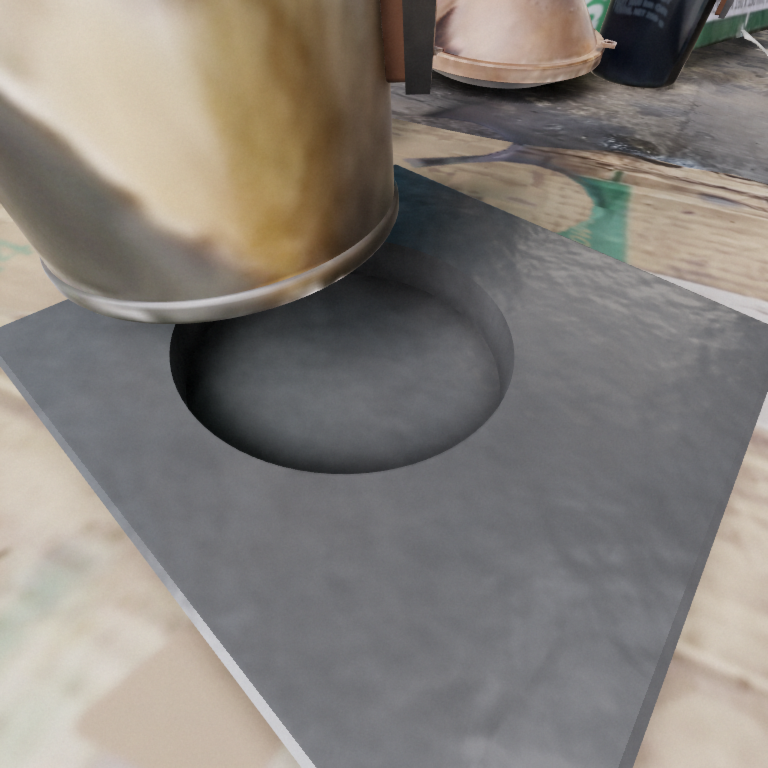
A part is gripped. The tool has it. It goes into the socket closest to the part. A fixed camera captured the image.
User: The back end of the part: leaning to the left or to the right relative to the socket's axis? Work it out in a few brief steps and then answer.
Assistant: Bottom at (234, 222)
30 mm back along its center line: (173, 38)
If it were straight, that would be at (196, 39)
The difference has a component of 23.2 px to the left
At about 6.9 px/mm, that's 23.2 / 6.9 = 3.4 mm
Its back end leans asin(3.4 / 30) = 7° that way, so its bottom points to the right
Answer: left

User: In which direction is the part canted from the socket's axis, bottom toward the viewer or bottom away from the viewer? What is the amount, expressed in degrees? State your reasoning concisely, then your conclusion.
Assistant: Bottom at (234, 222)
30 mm back along its center line: (173, 38)
If it were straight, that would be at (196, 39)
The difference has a component of 1.4 px away from the viewer
At about 1.64 px/mm, that's 1.4 / 1.64 = 0.9 mm
Its back end leans asin(0.9 / 30) = 2° that way, so its bottom points toward the viewer
Answer: 2° toward

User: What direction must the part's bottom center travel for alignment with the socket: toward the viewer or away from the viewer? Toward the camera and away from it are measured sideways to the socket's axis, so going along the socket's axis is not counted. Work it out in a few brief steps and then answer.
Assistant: Bottom at (234, 222), socket at (347, 326)
Gap along the axis ≈ 16.2 mm
Pushed straight in, it lands at (248, 287)
Its miss has a component of 46.2 px away from the viewer
Scale that way ≈ 2.8 px/mm
Offset = 46.2 / 2.8 = 16.5 mm
Answer: toward
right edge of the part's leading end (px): (393, 198)
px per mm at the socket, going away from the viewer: 3.1
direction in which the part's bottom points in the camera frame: [0.05, 0.66, 0.75]
